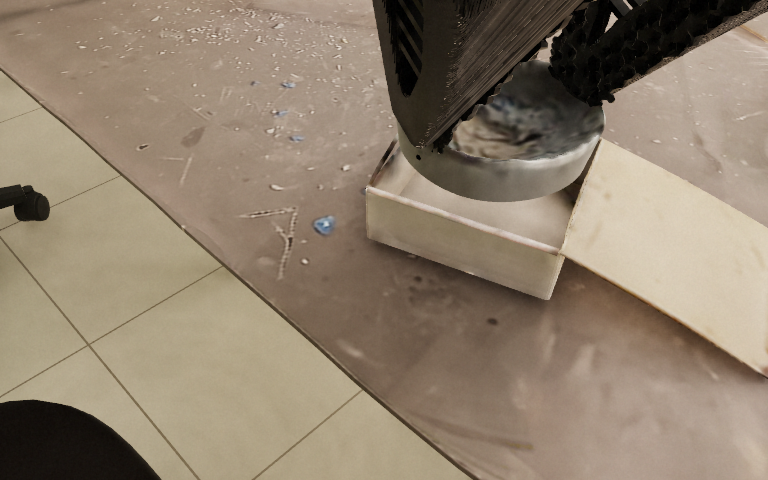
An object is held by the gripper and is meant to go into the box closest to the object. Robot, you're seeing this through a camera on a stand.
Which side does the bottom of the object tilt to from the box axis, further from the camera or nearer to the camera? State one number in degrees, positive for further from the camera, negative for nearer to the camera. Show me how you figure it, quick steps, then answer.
Bottom at (490, 146)
10 mm back along its center line: (496, 114)
If it were straight, that would be at (495, 113)
The difference has a component of 0.1 px nearer to the camera
At about 2.15 px/mm, that's 0.1 / 2.15 = 0.0 mm
Its tail end leans asin(0.0 / 10) = 0° that way
Answer: 0

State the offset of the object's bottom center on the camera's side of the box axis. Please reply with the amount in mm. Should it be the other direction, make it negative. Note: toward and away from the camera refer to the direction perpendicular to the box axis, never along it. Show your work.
Bottom at (490, 146), box at (491, 163)
Gap along the axis ≈ 8.3 mm
Pushed straight in, it lands at (486, 171)
Its miss has a component of 8.1 px nearer to the camera
Scale that way ≈ 2.19 px/mm
Offset = 8.1 / 2.19 = 3.7 mm
Answer: 3.7

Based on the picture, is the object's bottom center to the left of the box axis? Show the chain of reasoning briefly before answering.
Bottom at (490, 146), box at (491, 163)
Gap along the axis ≈ 8.3 mm
Pushed straight in, it lands at (486, 171)
Its miss has a component of 3.4 px to the left
Scale that way ≈ 3.66 px/mm
Offset = 3.4 / 3.66 = 0.9 mm
Answer: yes

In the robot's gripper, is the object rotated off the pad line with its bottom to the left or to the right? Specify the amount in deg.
0°
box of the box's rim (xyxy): [368, 98, 602, 249]
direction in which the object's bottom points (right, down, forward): [-0.03, 0.71, 0.70]
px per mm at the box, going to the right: 3.6
